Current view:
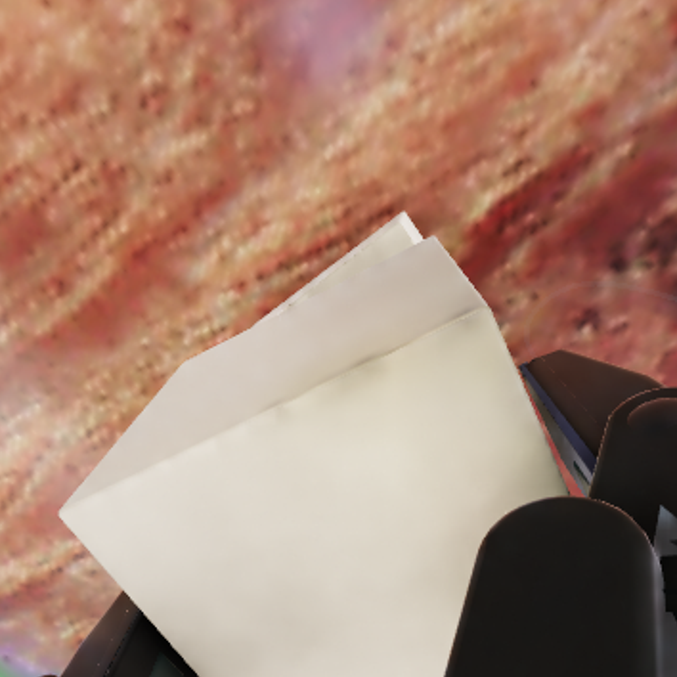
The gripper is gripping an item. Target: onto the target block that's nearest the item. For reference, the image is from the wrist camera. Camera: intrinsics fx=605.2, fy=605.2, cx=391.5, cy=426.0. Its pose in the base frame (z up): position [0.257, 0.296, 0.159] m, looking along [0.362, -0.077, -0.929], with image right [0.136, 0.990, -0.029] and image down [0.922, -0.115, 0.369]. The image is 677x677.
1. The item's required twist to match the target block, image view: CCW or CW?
CCW
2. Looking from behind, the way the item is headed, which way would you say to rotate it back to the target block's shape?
Counterclockwise.
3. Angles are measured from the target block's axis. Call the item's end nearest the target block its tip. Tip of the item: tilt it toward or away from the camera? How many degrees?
Away, 3°
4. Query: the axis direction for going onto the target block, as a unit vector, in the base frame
[0.00, 0.00, -1.00]
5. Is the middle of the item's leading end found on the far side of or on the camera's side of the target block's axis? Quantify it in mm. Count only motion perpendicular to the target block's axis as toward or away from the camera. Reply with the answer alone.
0 mm
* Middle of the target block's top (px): [372, 405]
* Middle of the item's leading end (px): [368, 417]
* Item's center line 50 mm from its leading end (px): [368, 550]
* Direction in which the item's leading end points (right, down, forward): [-0.03, -0.42, 0.91]
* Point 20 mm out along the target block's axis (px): [366, 437]
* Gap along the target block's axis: 8 mm
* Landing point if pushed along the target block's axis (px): [371, 404]
